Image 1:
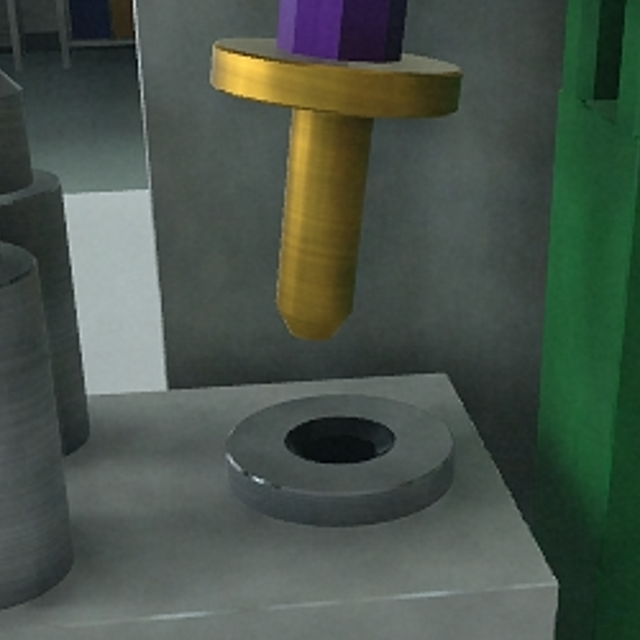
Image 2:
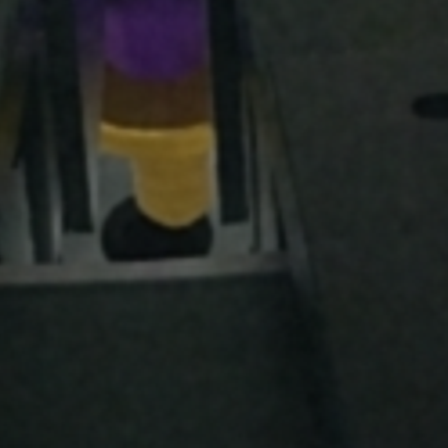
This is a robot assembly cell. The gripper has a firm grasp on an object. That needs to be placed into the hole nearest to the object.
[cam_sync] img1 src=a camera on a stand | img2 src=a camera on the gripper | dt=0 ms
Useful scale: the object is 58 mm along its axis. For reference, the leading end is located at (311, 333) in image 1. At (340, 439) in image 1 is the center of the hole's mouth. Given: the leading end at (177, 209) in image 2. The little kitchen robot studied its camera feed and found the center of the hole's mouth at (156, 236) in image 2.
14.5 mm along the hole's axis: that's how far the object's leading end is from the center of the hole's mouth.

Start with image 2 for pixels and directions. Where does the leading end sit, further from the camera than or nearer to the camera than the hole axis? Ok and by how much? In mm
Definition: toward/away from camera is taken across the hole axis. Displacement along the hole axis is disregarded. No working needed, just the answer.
nearer, 4.7 mm
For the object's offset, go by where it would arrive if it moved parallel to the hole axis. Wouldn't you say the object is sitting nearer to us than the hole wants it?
Yes
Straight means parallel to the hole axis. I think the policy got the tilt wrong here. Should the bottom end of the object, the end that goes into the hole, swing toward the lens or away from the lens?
away
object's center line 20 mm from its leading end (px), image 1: (330, 139)
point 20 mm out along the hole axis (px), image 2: (144, 149)
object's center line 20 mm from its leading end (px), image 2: (165, 90)
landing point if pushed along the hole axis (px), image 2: (183, 269)
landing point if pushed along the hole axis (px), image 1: (315, 457)
